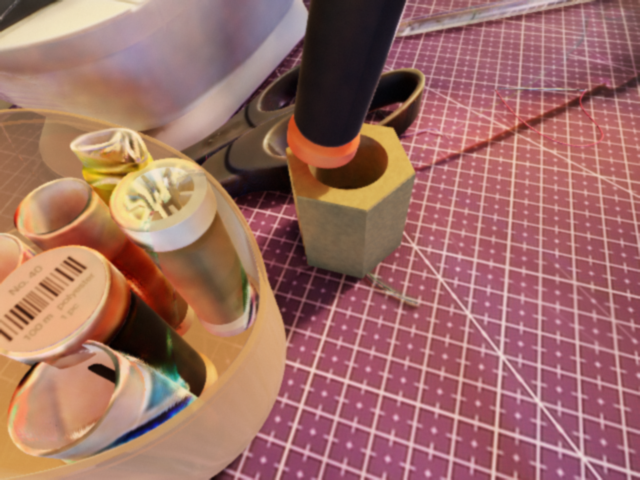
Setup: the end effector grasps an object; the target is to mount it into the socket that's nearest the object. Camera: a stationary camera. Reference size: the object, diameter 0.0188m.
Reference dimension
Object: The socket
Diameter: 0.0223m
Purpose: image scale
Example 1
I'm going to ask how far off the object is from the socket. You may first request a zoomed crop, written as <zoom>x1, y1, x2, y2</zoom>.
<zoom>160, 0, 430, 270</zoom>
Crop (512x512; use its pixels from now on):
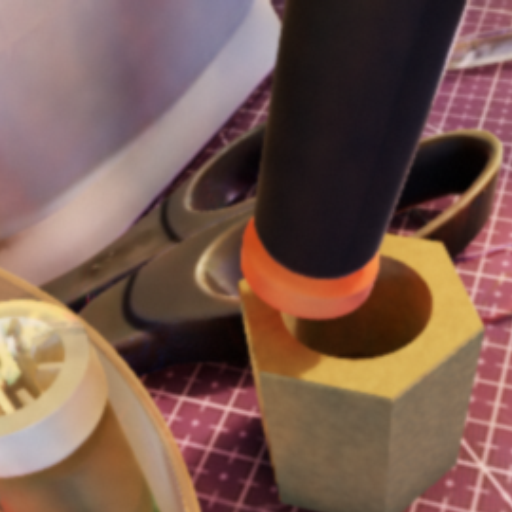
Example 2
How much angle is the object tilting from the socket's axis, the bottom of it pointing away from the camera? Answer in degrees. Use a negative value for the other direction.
3
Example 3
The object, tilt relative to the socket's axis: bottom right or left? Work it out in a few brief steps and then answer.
Bottom at (307, 268)
30 mm back along its center line: (360, 60)
If it were straight, that would be at (291, 47)
The difference has a component of 69.0 px right
At about 9.56 px/mm, that's 69.0 / 9.56 = 7.2 mm
Its top leans asin(7.2 / 30) = 14° that way, so its bottom points left
Answer: Left
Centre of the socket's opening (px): (356, 302)
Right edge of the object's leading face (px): (372, 277)
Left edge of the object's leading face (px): (240, 260)
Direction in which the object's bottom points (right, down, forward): [-0.18, 0.51, 0.84]
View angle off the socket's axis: 46°
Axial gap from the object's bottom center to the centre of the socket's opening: 6.7 mm
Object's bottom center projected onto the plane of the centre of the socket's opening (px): (309, 304)
